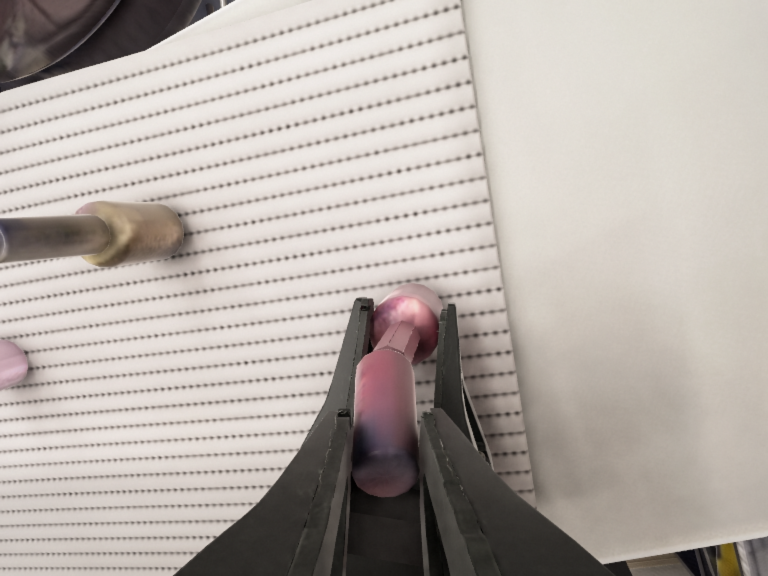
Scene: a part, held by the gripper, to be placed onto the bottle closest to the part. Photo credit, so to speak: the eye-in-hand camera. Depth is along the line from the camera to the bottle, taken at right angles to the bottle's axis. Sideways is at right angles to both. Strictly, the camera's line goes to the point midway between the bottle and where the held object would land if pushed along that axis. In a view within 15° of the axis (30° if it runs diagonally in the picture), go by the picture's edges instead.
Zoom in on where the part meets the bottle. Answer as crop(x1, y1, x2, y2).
crop(280, 290, 470, 480)
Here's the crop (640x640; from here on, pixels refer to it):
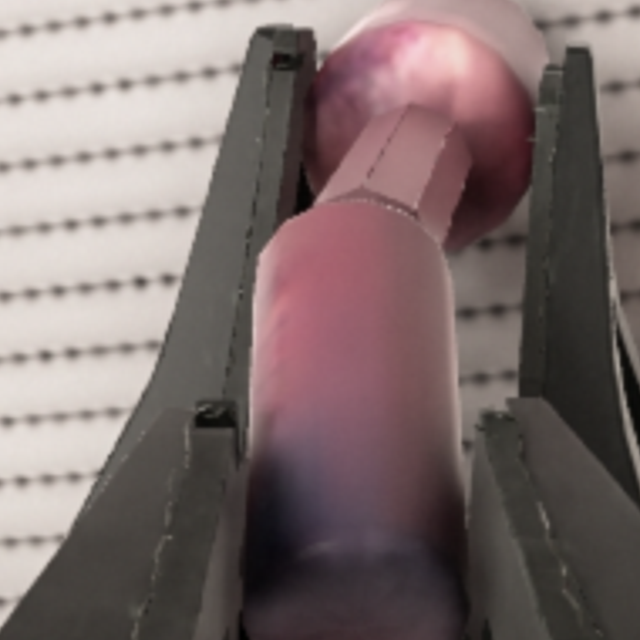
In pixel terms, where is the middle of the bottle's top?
(365, 257)
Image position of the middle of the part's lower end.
(352, 276)
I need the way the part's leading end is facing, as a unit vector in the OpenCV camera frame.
[0.00, -0.47, 0.88]
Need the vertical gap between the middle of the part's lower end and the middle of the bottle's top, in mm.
5 mm
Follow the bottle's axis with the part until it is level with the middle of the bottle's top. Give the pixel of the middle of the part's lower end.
(363, 253)
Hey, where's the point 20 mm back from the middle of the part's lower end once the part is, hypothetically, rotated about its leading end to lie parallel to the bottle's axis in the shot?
(301, 381)
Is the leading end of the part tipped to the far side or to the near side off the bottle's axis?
near side
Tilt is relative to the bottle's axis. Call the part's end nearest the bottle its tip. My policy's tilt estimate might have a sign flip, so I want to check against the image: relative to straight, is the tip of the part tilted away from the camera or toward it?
The tip is tilted toward the camera.
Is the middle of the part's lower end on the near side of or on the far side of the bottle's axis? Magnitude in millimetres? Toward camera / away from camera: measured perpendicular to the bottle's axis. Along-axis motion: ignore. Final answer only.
0 mm
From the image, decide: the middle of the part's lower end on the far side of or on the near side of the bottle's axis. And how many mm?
0 mm
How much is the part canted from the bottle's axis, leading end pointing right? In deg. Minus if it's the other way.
-16.4
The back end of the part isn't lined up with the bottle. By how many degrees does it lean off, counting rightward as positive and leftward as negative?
+16.4°
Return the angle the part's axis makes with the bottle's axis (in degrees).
20.6 degrees
